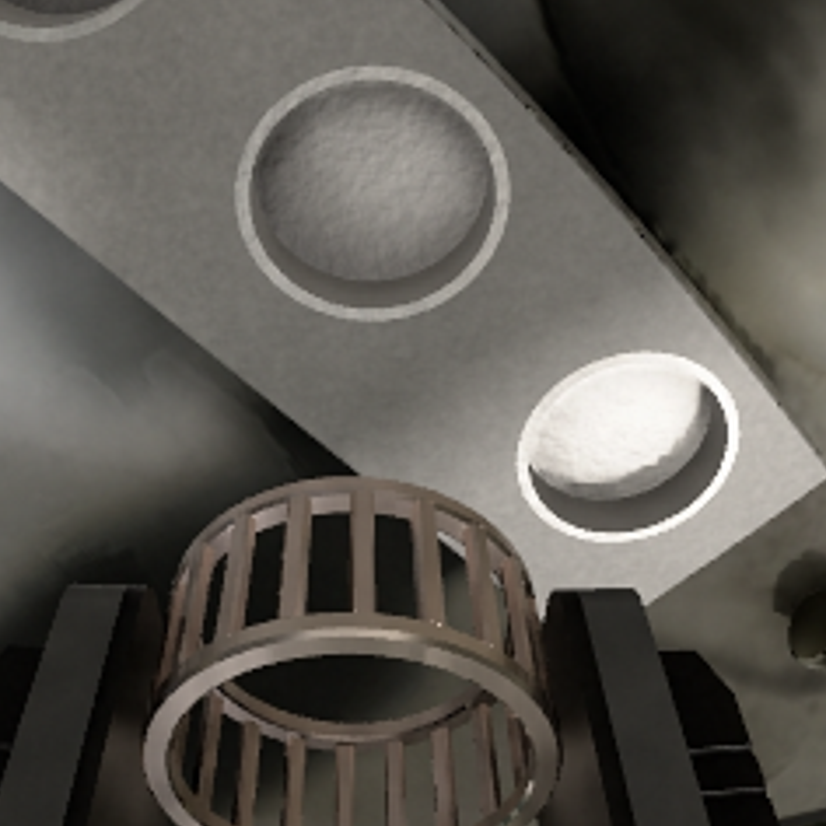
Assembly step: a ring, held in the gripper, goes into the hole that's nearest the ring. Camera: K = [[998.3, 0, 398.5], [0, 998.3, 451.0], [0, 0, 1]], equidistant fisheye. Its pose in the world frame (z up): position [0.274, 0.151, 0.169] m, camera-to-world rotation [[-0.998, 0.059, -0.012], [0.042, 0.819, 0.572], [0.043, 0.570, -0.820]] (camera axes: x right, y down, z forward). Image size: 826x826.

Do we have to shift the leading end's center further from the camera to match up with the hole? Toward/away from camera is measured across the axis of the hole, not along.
no
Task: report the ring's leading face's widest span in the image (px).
364
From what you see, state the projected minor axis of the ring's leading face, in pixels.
260
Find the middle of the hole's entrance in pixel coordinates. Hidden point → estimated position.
(372, 199)
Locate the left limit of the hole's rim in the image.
(249, 203)
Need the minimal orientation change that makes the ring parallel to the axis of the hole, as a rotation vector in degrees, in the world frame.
[0, -1, 0]
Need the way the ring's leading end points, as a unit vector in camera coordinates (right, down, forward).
[-0.03, -0.57, 0.82]
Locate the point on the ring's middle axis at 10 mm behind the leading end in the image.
(351, 704)
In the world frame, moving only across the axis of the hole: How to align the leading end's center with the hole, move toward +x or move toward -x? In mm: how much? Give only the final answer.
4.1 mm -x
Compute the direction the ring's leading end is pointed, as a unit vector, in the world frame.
[-0.02, 0.00, -1.00]
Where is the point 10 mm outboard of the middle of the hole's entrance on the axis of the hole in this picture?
(374, 223)
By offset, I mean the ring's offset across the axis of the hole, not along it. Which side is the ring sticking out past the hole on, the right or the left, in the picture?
left
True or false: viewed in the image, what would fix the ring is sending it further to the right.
True
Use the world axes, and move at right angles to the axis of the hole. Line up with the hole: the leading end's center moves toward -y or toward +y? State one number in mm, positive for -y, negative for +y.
10.3
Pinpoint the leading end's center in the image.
(352, 621)
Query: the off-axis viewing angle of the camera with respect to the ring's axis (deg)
44.5
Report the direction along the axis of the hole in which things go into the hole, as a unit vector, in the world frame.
[0.00, 0.00, -1.00]
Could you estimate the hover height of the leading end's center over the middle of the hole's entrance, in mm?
79.8
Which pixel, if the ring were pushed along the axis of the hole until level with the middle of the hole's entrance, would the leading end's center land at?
(350, 261)
